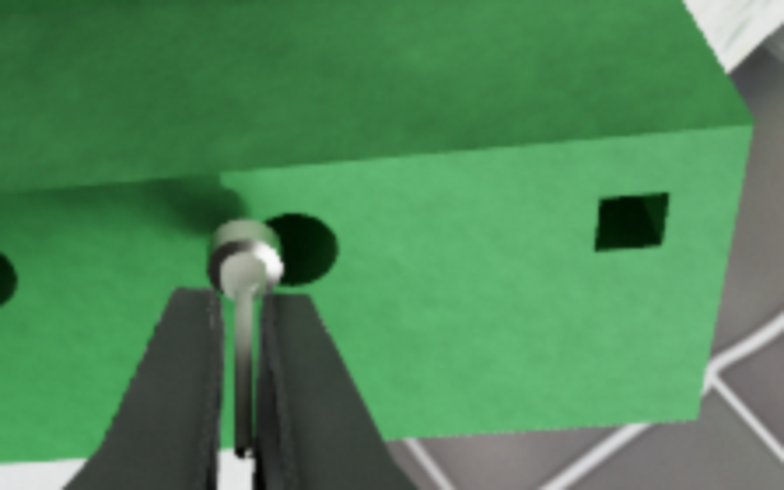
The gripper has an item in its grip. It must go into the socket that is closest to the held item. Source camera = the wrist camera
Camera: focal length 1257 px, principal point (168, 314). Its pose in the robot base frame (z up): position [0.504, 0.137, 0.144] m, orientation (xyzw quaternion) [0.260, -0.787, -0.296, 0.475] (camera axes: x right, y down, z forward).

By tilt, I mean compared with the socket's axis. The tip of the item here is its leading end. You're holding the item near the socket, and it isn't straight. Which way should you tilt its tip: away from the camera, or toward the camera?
toward
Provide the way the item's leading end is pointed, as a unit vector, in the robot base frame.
[-0.65, -0.28, -0.70]
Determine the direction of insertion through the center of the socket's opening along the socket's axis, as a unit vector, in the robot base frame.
[-0.62, -0.31, -0.72]
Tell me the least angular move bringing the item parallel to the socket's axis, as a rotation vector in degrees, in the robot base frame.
[-1, -2, 2]
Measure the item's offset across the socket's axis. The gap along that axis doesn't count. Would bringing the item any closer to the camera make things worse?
Yes
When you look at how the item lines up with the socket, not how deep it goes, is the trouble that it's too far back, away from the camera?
No
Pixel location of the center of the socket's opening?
(292, 250)
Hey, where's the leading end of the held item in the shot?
(244, 249)
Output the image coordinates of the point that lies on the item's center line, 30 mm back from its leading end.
(243, 427)
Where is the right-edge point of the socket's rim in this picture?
(338, 248)
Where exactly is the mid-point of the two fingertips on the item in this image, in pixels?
(239, 333)
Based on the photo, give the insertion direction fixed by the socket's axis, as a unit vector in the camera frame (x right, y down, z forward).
[0.04, -0.65, 0.76]
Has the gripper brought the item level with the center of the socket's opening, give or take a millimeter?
no
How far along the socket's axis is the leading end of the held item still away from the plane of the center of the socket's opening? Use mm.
5.4 mm
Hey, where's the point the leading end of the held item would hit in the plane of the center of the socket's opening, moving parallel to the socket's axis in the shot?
(243, 221)
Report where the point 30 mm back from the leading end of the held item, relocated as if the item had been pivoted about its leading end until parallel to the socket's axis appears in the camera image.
(246, 439)
